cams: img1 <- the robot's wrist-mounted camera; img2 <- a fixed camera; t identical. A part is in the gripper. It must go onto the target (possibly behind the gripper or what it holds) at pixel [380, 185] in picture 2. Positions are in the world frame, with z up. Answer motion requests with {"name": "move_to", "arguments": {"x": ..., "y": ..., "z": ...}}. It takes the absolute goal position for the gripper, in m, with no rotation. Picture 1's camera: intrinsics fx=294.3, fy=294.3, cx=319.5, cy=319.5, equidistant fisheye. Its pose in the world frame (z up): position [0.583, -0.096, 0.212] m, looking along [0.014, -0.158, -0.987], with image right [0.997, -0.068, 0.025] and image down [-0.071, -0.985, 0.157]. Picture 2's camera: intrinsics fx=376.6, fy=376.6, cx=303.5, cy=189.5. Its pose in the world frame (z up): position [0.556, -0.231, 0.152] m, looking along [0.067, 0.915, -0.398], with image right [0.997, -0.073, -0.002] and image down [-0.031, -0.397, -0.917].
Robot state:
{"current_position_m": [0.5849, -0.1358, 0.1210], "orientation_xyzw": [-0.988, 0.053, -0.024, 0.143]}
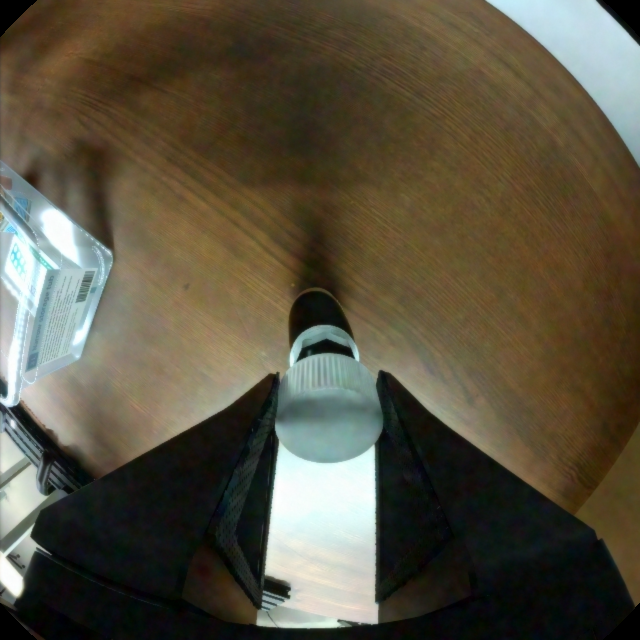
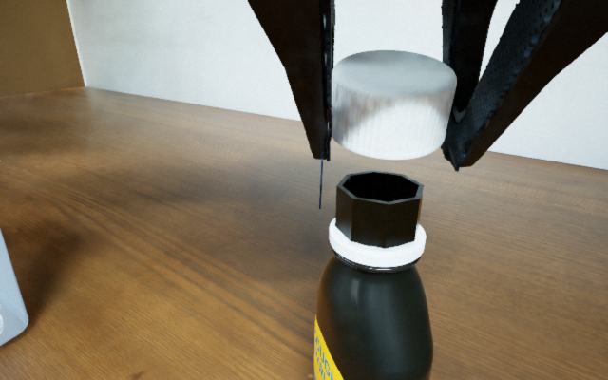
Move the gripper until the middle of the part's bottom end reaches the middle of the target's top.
{"name": "move_to", "arguments": {"x": 0.5855, "y": -0.1342, "z": 0.1038}}
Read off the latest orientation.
[-0.988, 0.053, -0.024, 0.143]
